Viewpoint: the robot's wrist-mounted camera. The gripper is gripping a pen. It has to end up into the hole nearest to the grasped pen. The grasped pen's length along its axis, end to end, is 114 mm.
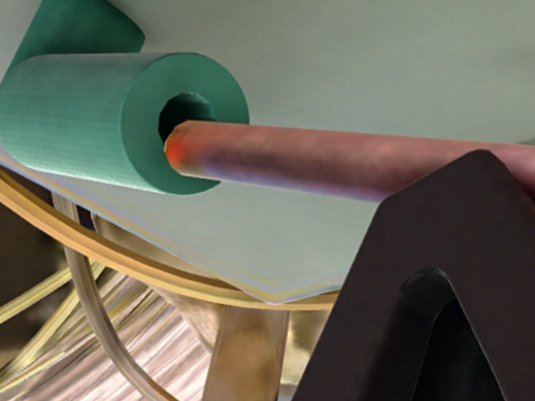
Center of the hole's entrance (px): (188, 124)
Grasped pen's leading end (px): (180, 147)
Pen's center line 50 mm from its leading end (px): (390, 170)
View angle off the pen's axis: 29 deg
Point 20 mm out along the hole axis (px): (256, 130)
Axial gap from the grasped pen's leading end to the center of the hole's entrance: 4 mm
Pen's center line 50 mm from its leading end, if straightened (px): (384, 170)
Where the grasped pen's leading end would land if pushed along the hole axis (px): (167, 145)
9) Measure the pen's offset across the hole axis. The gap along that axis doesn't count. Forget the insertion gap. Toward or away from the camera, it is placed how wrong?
Too much toward the camera
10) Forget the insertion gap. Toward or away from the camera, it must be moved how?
Away from the camera
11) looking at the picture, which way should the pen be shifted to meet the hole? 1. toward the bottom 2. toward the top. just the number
2
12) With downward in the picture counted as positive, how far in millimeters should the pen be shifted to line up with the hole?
-4 mm
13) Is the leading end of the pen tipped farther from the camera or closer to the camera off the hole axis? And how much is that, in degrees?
Closer, 1 deg
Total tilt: 1 deg
